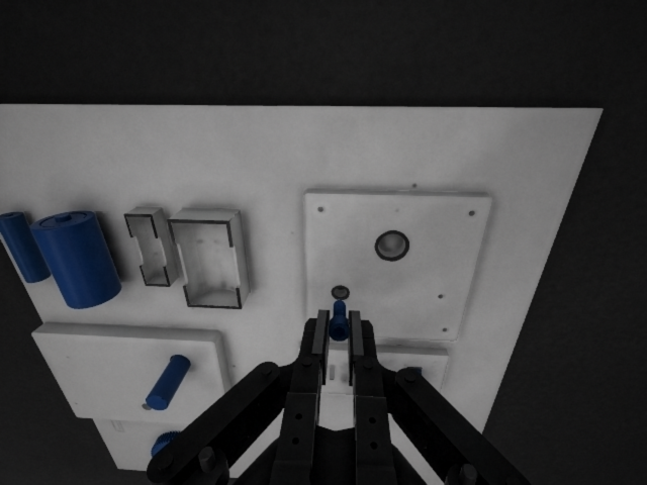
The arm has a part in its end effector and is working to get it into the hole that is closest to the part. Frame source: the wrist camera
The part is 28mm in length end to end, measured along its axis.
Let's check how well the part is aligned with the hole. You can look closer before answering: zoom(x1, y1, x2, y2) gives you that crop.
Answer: zoom(280, 270, 390, 380)
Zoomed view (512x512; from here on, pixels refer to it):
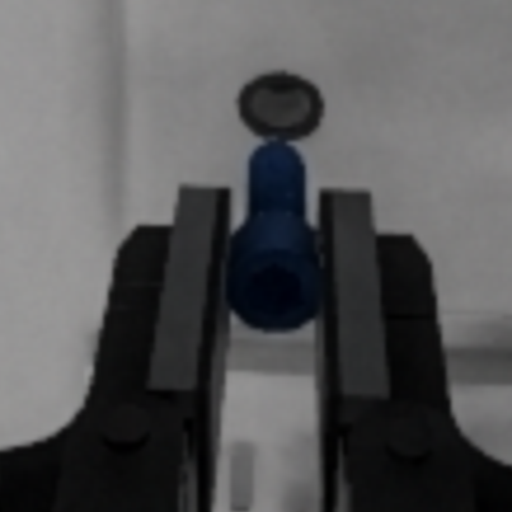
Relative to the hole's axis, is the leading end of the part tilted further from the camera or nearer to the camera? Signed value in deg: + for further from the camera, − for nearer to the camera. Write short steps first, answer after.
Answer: Leading end at (276, 165)
20 mm back along its center line: (274, 250)
If it were straight, that would be at (273, 263)
The difference has a component of 12.2 px nearer to the camera
At about 6.03 px/mm, that's 12.2 / 6.03 = 2.0 mm
Its rear end leans asin(2.0 / 20) = 6° that way, so its leading end points further from the camera
Answer: 6
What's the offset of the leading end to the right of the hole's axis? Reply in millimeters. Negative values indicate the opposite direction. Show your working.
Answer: Leading end at (276, 165), hole at (280, 107)
Gap along the axis ≈ 13.9 mm
Pushed straight in, it lands at (278, 108)
Its miss has a component of 2.4 px to the left
Scale that way ≈ 6.67 px/mm
Offset = 2.4 / 6.67 = 0.4 mm
Answer: -0.4
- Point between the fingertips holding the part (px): (272, 280)
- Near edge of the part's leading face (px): (277, 140)
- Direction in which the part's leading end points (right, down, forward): [0.06, -0.35, 0.93]
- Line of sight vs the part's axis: 32°
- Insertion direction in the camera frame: [0.07, -0.44, 0.89]
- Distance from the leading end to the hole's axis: 0.4 mm
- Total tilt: 6°
